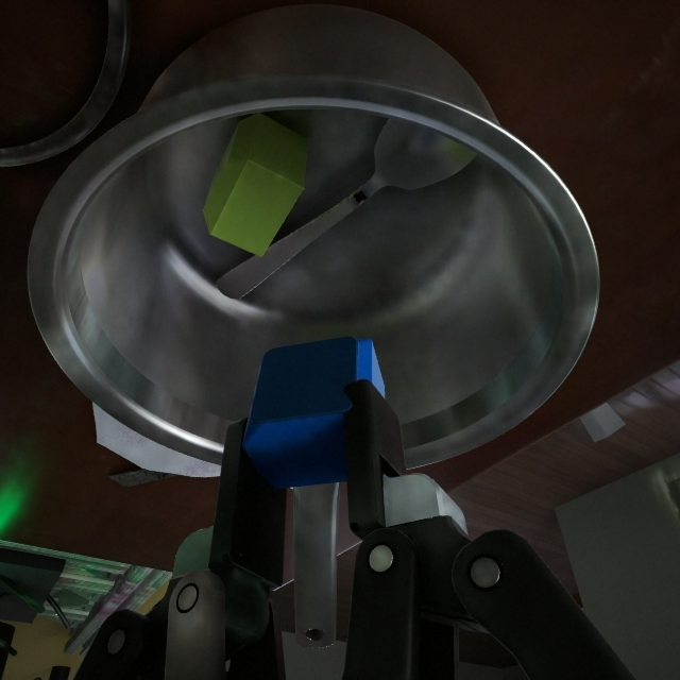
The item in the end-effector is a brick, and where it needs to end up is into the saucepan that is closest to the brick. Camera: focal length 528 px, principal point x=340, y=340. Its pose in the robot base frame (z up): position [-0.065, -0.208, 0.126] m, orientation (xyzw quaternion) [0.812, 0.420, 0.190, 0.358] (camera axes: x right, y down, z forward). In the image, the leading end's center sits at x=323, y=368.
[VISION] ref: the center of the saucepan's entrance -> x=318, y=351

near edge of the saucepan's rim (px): x=322, y=108
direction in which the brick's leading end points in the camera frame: [0.04, -0.66, 0.75]
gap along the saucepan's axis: 4.4 mm
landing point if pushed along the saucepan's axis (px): x=323, y=356
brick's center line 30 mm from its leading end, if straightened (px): x=322, y=460
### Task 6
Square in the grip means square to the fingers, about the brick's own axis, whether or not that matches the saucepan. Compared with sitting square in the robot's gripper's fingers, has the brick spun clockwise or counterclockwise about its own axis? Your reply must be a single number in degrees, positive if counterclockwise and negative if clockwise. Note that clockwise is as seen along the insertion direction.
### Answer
-13.6
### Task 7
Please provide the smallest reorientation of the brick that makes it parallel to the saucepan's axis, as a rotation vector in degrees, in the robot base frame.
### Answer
[1, 7, 0]
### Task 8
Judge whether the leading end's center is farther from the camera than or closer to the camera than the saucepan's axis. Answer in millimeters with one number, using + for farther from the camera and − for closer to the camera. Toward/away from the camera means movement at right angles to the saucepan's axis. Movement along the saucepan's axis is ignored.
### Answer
2.2
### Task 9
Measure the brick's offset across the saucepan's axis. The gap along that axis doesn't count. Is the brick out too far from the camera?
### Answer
Yes
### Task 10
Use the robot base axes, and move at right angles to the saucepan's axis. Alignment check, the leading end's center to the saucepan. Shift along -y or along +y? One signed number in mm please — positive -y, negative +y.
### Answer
-0.1
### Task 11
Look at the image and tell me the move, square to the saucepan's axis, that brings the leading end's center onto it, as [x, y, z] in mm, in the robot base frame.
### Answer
[-2.8, 0.1, 0.0]
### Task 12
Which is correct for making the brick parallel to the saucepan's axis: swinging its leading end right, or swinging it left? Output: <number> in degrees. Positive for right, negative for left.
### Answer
-3.1
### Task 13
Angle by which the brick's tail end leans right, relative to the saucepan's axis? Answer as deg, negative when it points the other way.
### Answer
-3.1
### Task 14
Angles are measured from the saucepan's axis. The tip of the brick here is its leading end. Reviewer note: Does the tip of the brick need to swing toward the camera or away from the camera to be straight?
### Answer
The tip needs to swing 6.4° toward the camera.
